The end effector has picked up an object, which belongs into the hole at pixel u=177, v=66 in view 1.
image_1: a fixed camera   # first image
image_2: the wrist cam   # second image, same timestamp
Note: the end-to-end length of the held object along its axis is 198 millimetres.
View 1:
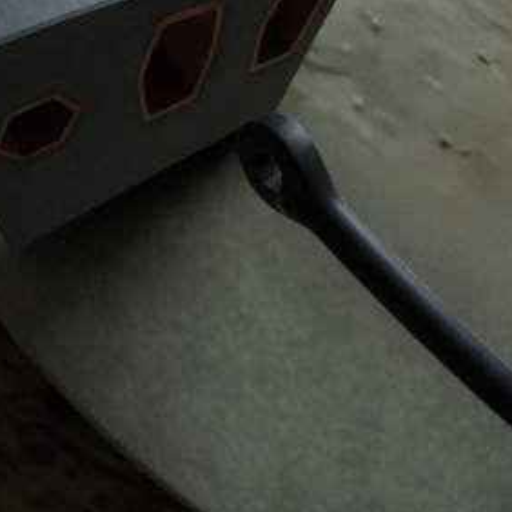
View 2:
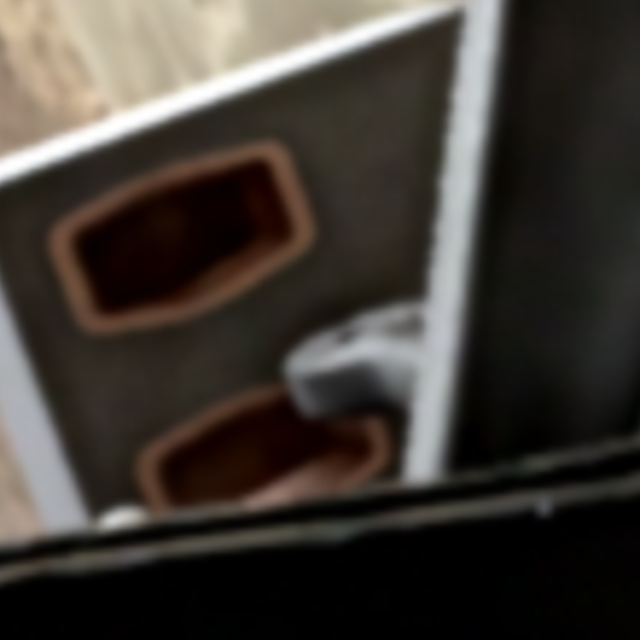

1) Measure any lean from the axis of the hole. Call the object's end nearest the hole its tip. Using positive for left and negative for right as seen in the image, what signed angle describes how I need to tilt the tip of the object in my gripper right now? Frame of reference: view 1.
-2°

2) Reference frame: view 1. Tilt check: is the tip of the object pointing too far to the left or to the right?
left

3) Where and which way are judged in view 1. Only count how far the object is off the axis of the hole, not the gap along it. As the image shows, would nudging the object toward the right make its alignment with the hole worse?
Yes

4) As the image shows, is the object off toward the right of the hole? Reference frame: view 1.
Yes

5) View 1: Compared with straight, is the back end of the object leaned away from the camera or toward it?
Toward the camera

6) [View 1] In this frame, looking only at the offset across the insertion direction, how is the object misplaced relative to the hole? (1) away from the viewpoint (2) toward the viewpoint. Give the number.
1

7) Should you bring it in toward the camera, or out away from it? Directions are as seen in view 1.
In toward the camera

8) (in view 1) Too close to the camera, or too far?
Too far.
